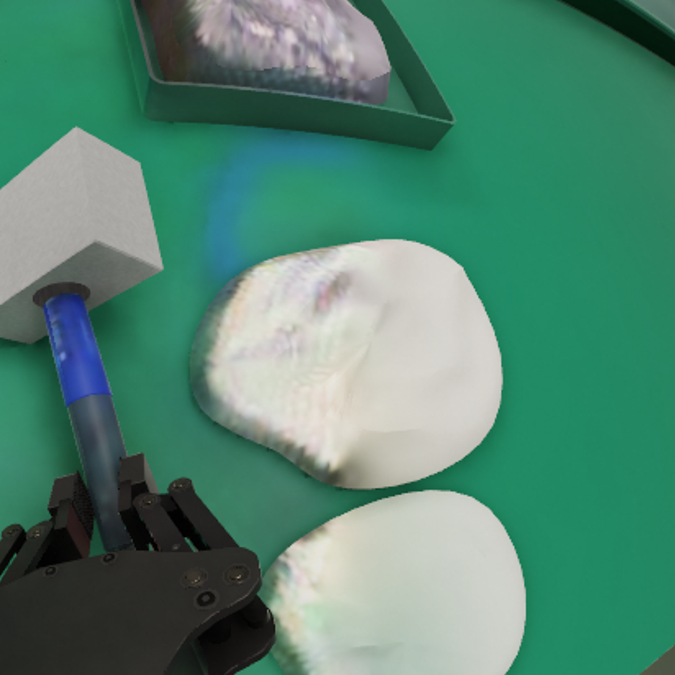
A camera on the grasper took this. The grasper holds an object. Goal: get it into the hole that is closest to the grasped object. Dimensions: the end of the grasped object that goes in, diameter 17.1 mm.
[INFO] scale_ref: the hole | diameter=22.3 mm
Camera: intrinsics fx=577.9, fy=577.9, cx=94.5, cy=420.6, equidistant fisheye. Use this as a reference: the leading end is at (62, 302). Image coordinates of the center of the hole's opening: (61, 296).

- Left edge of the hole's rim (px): (32, 300)
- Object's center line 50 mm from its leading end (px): (94, 422)
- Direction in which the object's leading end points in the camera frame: [-0.25, -0.93, 0.27]
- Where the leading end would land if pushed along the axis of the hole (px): (62, 299)
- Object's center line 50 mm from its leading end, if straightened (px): (78, 426)
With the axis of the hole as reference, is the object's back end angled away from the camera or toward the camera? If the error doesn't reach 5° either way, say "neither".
neither
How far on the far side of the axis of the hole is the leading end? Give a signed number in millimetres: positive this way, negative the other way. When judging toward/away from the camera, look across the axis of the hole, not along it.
3.1
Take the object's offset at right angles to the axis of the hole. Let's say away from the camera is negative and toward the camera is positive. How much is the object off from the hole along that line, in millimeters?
-3.1 mm
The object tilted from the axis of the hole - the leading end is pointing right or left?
Left
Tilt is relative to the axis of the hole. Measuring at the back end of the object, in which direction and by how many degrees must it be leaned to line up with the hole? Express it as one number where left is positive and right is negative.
+7°
